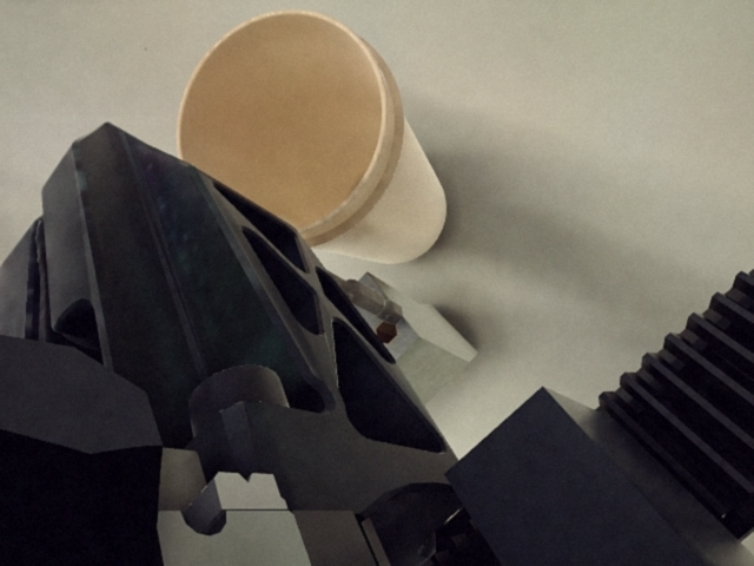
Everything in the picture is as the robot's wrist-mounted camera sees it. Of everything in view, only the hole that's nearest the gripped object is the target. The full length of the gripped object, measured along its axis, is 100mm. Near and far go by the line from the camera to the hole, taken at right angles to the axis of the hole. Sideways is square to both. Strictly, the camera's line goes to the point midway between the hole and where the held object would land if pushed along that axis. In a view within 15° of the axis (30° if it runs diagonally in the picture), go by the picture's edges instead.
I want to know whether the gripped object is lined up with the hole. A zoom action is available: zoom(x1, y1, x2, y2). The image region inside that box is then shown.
zoom(320, 240, 440, 360)
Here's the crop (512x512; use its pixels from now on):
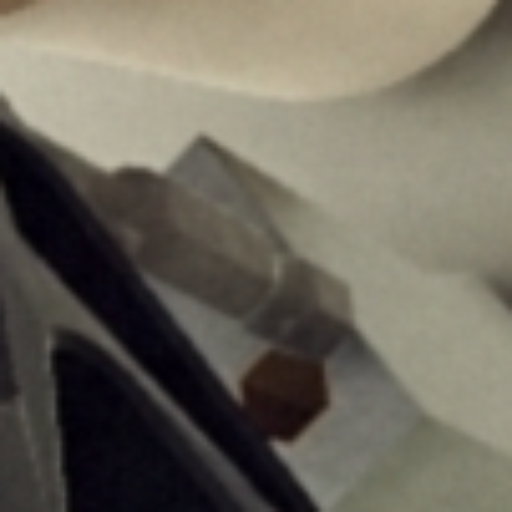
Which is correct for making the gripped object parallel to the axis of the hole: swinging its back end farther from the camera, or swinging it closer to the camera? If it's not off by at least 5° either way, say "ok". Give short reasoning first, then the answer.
If it were straight, the gripped object would be seen about 34° from end-on
It's seen about 35° from end-on
Its back end leans 35 - 34 = 1° farther from the camera, so its leading end points closer to the camera
=> ok
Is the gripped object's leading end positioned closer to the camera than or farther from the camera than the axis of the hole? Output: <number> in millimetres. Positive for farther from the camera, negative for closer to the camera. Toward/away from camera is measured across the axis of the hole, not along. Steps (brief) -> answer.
Leading end at [321, 321], hole at [283, 391]
Gap along the axis ≈ 0.5 mm
Pushed straight in, it lands at [324, 323]
Its miss has a component of 5.8 px closer to the camera
Scale that way ≈ 11.27 px/mm
Offset = 5.8 / 11.27 = 0.5 mm
=> -0.5
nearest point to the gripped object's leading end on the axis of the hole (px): [280, 389]
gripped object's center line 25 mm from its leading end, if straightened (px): [127, 216]
